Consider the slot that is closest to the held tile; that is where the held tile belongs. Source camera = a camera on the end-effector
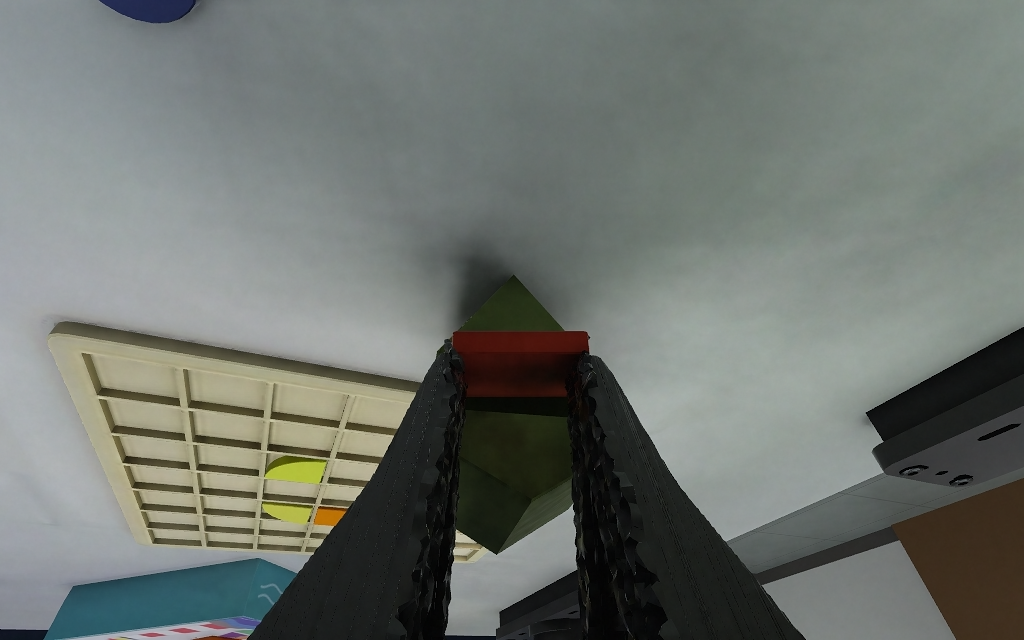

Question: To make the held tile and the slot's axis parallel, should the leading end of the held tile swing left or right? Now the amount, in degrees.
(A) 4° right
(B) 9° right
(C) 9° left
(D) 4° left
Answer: D
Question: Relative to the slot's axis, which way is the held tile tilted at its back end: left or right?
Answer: left
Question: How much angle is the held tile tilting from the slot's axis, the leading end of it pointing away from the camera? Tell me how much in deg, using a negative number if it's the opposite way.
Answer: 18
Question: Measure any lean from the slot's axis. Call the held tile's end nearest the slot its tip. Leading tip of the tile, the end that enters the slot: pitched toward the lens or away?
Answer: Away
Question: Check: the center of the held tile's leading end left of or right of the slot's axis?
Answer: left
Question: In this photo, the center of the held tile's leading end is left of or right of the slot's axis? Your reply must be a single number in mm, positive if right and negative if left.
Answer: -3
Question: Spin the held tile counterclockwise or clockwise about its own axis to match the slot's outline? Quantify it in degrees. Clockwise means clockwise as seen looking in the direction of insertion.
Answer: 0°
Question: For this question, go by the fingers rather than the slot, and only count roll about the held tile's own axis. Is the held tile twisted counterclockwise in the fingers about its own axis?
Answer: yes
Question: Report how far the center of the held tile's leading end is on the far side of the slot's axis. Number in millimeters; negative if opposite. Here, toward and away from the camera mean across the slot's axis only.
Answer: -3
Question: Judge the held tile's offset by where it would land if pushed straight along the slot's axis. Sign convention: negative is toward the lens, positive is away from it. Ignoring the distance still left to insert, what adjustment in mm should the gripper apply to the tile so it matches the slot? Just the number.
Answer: 3
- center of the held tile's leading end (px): [515, 387]
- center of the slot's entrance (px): [523, 398]
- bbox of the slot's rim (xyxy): [463, 378, 582, 418]
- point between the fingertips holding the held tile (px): [518, 363]
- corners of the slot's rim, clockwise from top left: [464, 378], [577, 388], [582, 418], [463, 409]
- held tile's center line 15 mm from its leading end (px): [518, 363]
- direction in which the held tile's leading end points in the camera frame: [-0.04, 0.46, 0.89]
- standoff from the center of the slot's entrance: 7 mm
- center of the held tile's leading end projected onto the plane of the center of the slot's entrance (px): [509, 402]
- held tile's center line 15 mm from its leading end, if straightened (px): [530, 348]
